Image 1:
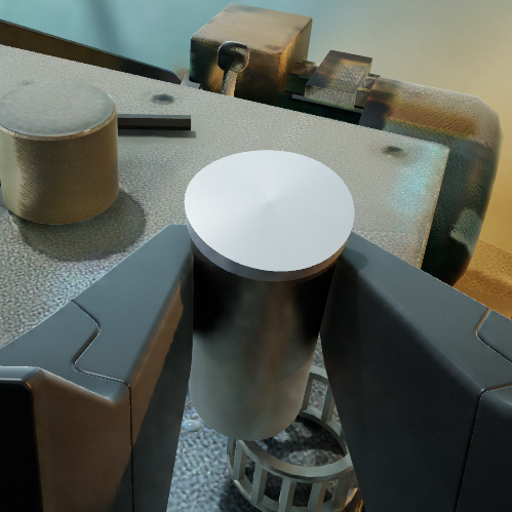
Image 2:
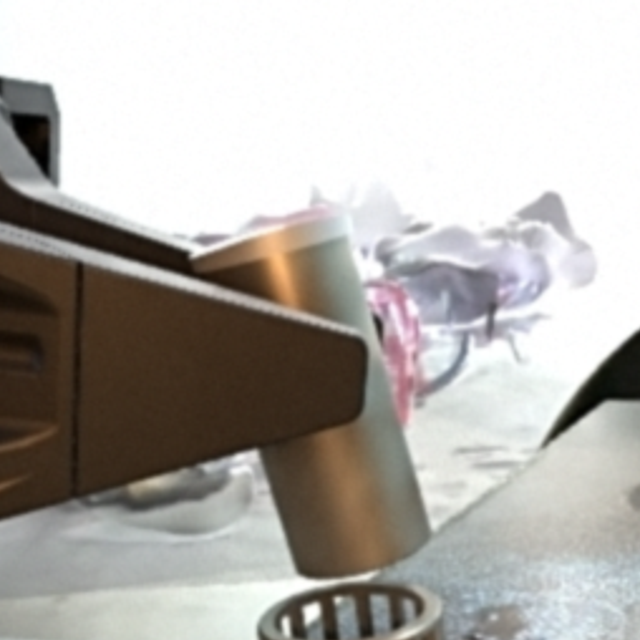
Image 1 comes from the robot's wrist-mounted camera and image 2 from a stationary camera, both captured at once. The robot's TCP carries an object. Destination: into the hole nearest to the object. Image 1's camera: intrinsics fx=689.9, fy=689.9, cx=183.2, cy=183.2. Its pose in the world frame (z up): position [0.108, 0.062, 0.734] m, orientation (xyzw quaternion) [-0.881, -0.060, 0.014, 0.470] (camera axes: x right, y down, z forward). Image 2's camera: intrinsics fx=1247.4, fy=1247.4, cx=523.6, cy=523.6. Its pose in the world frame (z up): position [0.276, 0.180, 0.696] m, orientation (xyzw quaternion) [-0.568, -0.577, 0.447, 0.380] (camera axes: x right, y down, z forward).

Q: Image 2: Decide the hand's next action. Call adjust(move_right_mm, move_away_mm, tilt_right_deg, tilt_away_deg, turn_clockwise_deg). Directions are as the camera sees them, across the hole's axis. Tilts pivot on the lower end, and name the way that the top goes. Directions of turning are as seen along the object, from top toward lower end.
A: adjust(-3.0, -9.7, 10, -3, 0)
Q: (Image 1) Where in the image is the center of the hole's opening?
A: (300, 414)
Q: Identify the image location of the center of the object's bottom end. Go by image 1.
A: (245, 387)
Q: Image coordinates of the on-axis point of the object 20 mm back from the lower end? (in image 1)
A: (254, 320)
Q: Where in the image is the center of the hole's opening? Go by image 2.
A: (350, 611)
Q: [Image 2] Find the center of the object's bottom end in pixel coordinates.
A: (365, 554)
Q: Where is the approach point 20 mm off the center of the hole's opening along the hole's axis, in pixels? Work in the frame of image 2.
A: (332, 468)
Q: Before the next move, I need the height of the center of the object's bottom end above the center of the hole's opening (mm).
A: 4.6
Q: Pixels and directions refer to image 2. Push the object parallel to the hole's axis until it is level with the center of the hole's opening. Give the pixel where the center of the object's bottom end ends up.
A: (368, 584)
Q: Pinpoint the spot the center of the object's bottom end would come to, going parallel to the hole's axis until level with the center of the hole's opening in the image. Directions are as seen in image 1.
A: (243, 404)
